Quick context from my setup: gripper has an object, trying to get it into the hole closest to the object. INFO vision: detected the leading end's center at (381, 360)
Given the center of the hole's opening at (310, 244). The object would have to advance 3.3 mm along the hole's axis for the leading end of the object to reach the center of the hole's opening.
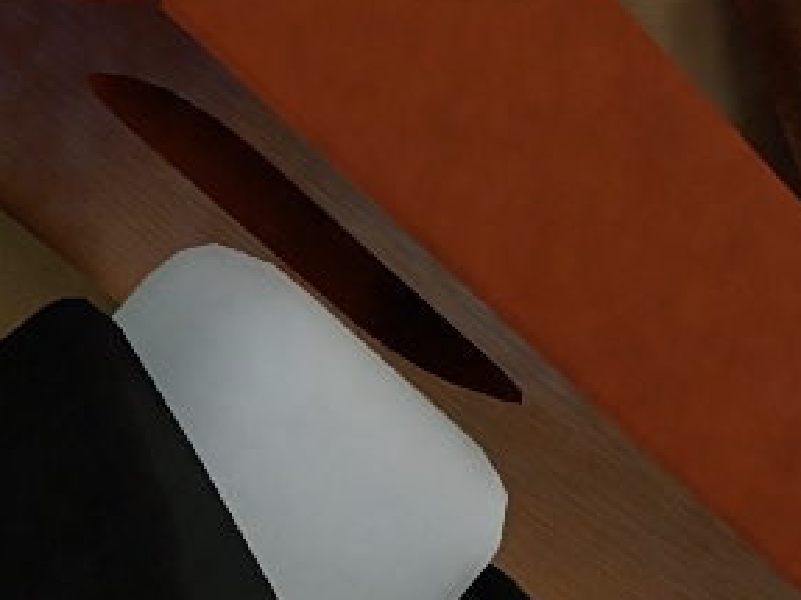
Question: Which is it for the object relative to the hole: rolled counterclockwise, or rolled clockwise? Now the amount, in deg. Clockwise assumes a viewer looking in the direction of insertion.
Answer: Clockwise, 16 deg
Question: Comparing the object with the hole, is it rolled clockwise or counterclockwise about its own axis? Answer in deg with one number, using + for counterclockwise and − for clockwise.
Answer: -16
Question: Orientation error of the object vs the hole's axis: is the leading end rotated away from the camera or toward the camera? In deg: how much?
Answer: Toward, 9 deg
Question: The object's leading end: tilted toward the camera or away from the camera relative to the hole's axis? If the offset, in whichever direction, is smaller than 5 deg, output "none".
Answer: Toward
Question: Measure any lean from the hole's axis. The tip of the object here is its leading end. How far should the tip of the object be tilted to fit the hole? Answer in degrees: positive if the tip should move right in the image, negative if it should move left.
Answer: -6°
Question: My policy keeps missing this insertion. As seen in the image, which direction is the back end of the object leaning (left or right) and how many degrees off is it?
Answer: Left, 6 degrees
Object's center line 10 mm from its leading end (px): (271, 490)
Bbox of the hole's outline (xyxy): [87, 72, 521, 401]
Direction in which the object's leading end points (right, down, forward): [0.65, -0.76, 0.08]
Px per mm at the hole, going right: 16.8
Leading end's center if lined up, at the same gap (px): (278, 290)
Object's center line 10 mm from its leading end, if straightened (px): (286, 501)
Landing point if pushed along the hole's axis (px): (412, 314)
